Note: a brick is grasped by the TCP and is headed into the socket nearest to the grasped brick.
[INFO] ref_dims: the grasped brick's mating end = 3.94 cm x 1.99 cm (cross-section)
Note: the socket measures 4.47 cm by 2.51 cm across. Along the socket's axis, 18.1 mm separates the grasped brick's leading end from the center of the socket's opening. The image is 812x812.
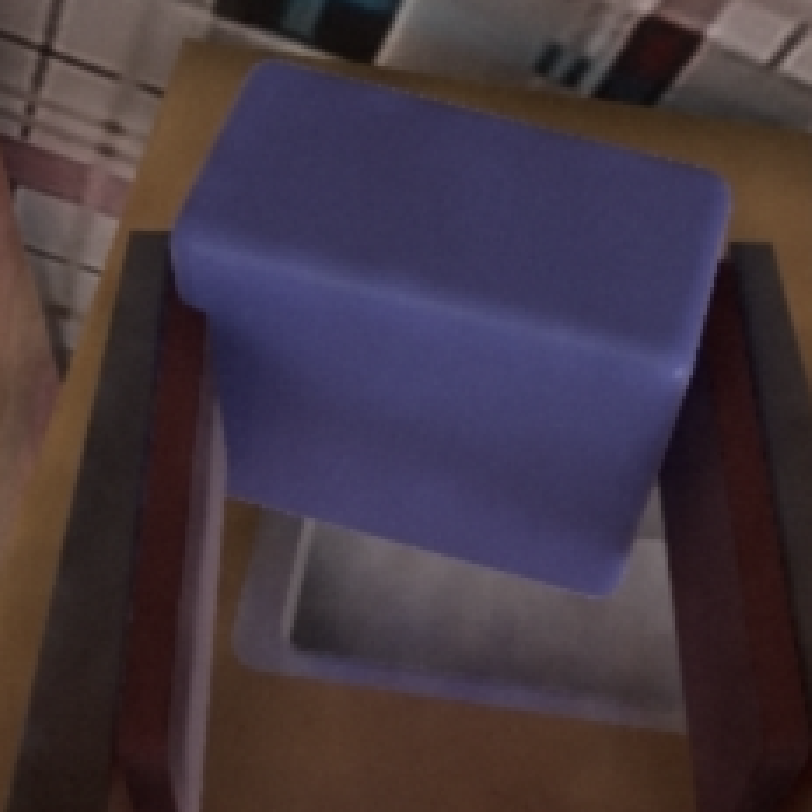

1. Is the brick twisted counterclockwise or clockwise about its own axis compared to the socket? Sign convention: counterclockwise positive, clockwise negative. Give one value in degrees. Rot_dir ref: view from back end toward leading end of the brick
-8

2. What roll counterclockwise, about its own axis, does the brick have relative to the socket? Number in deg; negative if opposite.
-8

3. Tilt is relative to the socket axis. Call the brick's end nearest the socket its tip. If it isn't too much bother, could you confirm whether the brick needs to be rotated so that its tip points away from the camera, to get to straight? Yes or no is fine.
No

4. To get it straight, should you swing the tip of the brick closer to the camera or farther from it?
closer

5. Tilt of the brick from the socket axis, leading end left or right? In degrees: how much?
0°

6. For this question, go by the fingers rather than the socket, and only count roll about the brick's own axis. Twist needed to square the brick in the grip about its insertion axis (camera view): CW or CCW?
CCW

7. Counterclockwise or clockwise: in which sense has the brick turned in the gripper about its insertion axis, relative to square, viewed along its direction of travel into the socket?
Clockwise

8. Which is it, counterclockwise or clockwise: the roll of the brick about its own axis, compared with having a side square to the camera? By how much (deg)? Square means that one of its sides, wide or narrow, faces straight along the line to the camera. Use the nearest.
11° clockwise
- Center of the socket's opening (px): [513, 569]
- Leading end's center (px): [435, 462]
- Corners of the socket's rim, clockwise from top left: [322, 436], [730, 497], [724, 715], [276, 648]
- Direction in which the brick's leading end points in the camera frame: [-0.07, 0.56, 0.82]
